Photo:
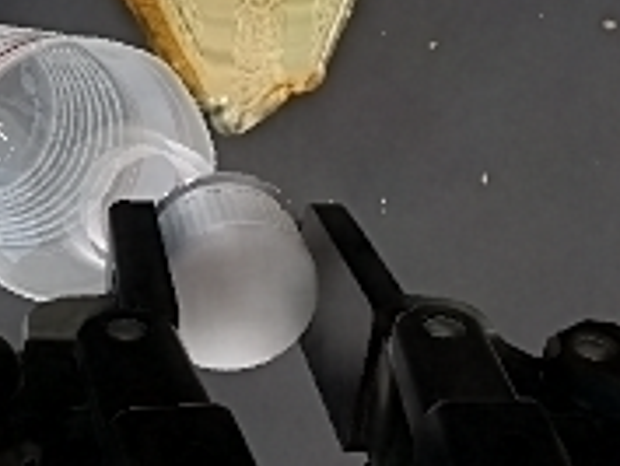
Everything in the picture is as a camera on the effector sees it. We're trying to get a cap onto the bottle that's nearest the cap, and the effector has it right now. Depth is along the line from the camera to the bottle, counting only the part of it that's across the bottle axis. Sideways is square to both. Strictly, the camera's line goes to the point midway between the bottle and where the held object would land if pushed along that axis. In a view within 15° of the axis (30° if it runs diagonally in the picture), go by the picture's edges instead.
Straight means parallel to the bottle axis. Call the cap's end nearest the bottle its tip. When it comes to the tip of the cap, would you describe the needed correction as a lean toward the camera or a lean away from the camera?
Toward

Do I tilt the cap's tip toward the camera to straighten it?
Yes.

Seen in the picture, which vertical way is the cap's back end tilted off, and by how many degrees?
Down, 18°

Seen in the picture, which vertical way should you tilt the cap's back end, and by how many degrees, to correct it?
Up, 18°
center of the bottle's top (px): (156, 213)
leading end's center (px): (219, 250)
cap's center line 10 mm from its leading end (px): (229, 279)
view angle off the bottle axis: 24 deg
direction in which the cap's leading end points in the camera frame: [0.00, -0.38, 0.92]
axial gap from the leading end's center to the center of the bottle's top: 28.8 mm
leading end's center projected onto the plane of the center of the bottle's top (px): (155, 214)
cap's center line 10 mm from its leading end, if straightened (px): (245, 264)
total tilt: 19 deg
